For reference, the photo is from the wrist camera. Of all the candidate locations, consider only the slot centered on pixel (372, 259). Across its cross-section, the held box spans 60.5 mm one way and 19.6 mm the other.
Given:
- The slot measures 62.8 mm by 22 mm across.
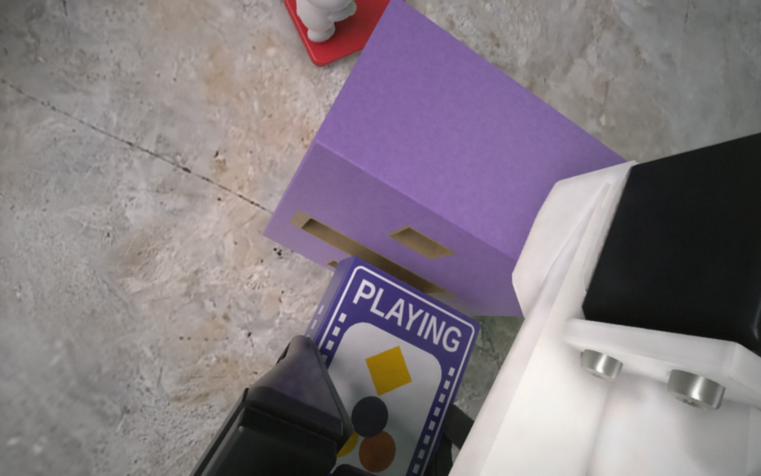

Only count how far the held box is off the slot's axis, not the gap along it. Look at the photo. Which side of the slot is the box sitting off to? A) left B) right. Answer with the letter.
B

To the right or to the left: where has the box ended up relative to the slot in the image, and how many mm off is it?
To the right, 20 mm

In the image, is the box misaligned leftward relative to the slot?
No
